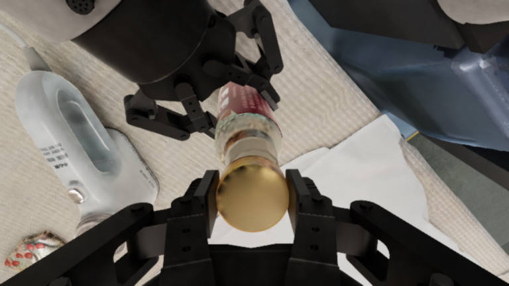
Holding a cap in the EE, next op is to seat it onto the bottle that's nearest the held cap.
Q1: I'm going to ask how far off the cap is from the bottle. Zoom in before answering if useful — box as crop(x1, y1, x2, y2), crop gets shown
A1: crop(200, 120, 300, 220)
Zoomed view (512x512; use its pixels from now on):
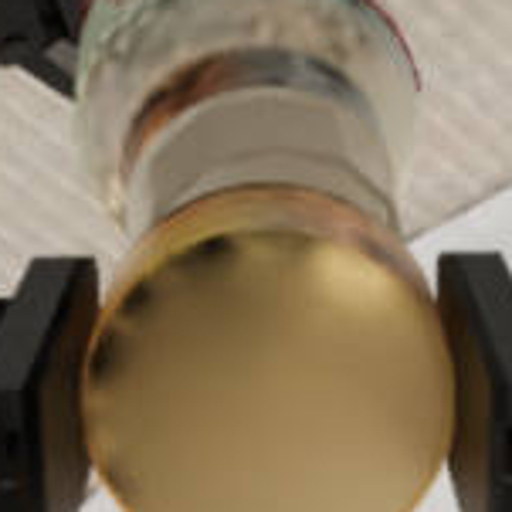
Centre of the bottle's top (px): (272,263)
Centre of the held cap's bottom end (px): (269,345)
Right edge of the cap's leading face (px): (438,320)
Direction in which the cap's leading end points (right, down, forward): [0.00, -0.22, 0.98]
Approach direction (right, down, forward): [-0.10, -0.45, 0.89]
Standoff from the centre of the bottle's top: 15 mm
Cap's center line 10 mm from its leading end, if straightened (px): (277,398)
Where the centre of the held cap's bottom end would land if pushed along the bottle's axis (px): (258,277)
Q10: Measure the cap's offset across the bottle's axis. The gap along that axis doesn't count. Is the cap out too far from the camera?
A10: Yes
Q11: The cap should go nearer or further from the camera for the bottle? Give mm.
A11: Nearer, 2 mm.
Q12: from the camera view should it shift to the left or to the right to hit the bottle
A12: to the right
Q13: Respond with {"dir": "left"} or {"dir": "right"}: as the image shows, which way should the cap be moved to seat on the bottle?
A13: {"dir": "right"}
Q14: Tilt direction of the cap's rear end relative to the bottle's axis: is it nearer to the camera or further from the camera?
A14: Nearer
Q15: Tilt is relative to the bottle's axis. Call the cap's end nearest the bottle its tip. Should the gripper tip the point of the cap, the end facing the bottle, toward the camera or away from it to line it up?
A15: Toward the camera
